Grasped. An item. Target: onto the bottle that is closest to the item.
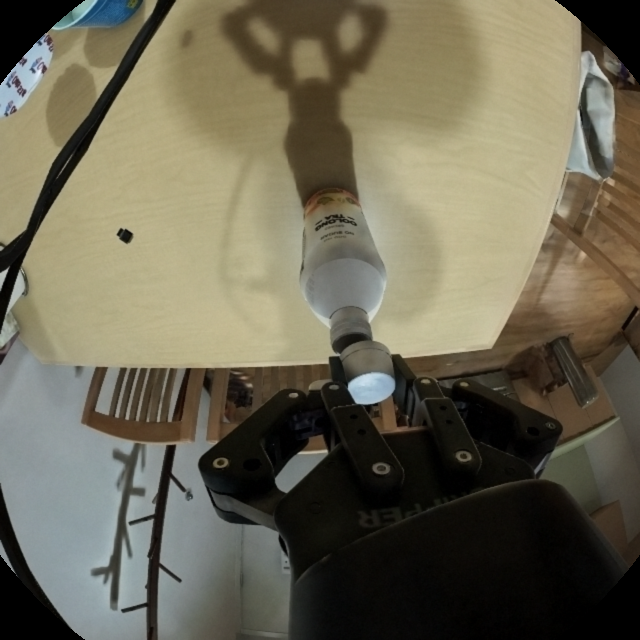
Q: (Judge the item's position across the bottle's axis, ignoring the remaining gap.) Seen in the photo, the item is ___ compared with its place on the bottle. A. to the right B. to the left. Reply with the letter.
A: A
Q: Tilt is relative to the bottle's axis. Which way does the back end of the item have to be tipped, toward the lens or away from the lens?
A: Away from the lens
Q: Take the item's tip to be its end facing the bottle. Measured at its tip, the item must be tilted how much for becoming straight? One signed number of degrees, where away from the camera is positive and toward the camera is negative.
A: -8.2°
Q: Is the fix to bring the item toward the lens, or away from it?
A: Toward the lens, 6.1 mm.
